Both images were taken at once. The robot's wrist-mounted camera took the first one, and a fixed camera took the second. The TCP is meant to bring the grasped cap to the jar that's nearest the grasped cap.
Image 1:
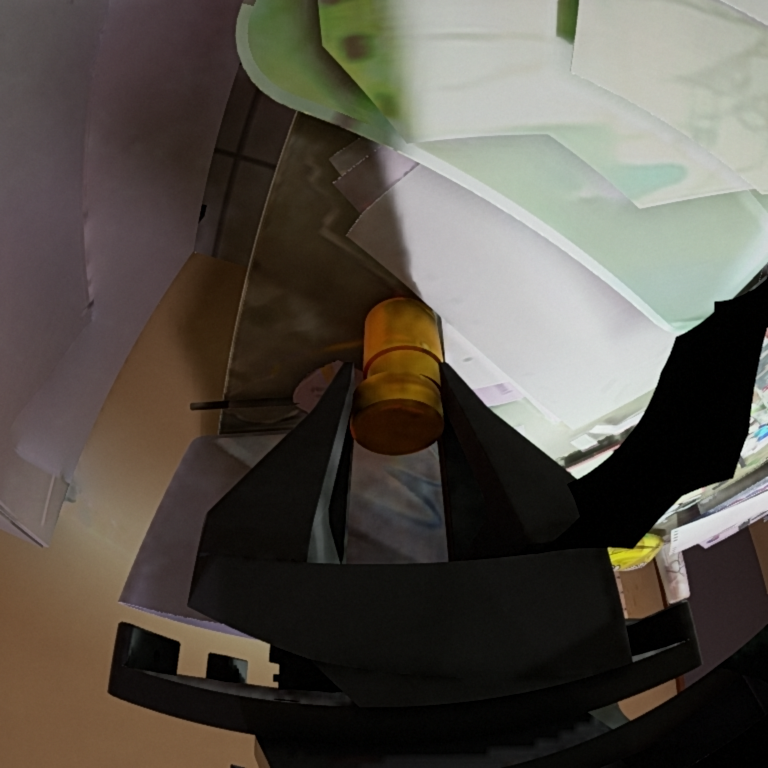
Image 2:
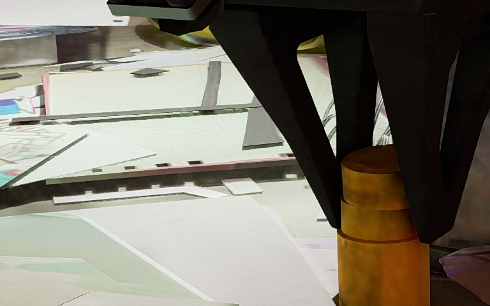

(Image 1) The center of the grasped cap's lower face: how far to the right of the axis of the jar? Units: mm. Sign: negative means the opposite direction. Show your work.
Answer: Leading end at (396, 402), jar at (405, 398)
Gap along the axis ≈ 1.2 mm
Pushed straight on, it lands at (396, 399)
Its miss has a component of 9.3 px to the left
Scale that way ≈ 3.13 px/mm
Offset = 9.3 / 3.13 = 3.0 mm
Answer: -3.0
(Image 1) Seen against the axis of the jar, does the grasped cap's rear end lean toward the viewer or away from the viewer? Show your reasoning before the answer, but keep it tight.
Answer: If it were straight, the grasped cap would be seen about 52° from end-on
It's seen about 48° from end-on
Its rear end leans 52 - 48 = 4° toward the viewer, so its leading end points away from the viewer
Answer: Toward
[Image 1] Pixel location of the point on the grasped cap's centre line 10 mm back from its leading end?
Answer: (397, 427)
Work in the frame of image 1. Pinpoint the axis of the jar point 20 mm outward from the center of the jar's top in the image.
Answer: (408, 452)
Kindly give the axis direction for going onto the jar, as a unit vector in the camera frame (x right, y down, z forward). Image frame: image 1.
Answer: [-0.01, -0.76, 0.65]
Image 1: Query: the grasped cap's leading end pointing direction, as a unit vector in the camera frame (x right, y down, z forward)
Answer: [-0.02, -0.71, 0.70]
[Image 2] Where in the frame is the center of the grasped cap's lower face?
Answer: (391, 193)
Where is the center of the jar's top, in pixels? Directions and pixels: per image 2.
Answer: (382, 196)
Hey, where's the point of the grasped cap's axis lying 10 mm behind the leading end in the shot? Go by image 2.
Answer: (389, 161)
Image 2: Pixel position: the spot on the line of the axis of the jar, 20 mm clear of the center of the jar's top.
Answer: (380, 131)
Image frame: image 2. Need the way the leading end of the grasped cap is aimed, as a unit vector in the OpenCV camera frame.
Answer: [0.09, 0.95, 0.30]
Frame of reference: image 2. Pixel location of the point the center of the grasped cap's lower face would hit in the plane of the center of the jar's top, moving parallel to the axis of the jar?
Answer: (391, 197)
